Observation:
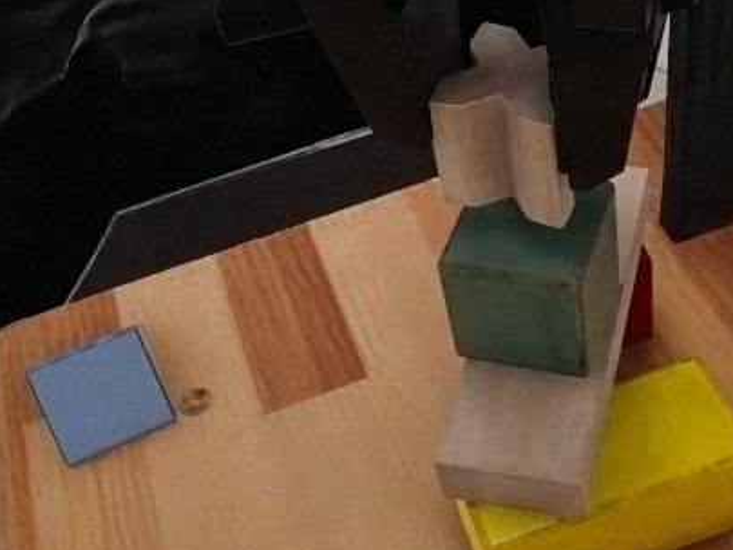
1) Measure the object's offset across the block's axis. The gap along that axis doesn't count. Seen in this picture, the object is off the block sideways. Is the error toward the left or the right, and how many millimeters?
Toward the right, 1 mm
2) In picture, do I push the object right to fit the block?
No
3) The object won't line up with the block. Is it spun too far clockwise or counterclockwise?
It's spun 8° too far clockwise.
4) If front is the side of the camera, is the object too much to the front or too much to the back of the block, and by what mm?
Too much to the back, 3 mm.
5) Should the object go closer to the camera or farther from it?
Closer
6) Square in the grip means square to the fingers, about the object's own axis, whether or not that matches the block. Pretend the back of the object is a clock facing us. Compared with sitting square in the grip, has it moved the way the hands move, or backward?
It has moved the way the hands move, 8°.
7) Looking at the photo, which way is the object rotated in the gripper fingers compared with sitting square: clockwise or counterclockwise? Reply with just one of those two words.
clockwise
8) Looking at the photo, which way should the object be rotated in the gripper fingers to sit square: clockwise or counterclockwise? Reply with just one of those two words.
counterclockwise
